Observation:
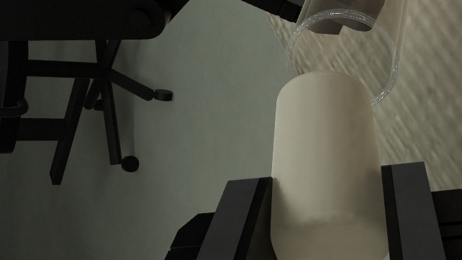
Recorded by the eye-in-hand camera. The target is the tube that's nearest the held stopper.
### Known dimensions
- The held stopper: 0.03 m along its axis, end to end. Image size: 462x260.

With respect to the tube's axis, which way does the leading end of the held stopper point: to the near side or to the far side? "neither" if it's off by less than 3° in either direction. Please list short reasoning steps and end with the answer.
Leading end at (323, 98)
30 mm back along its center line: (329, 251)
If it were straight, that would be at (291, 207)
The difference has a component of 40.4 px to the far side
At about 5.0 px/mm, that's 40.4 / 5.0 = 8.1 mm
Its back end leans asin(8.1 / 30) = 16° that way, so its leading end points to the near side
=> Near side
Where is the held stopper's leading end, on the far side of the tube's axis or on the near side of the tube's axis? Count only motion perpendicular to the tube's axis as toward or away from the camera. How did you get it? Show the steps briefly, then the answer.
Leading end at (323, 98), tube at (341, 64)
Gap along the axis ≈ 4.0 mm
Pushed straight in, it lands at (327, 86)
Its miss has a component of 25.3 px to the far side
Scale that way ≈ 4.86 px/mm
Offset = 25.3 / 4.86 = 5.2 mm
=> Far side
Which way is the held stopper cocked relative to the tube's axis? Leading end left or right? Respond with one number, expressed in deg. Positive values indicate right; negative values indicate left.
-14
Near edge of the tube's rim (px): (354, 20)
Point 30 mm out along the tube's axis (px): (313, 167)
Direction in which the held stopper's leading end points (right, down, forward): [-0.02, -0.81, 0.59]
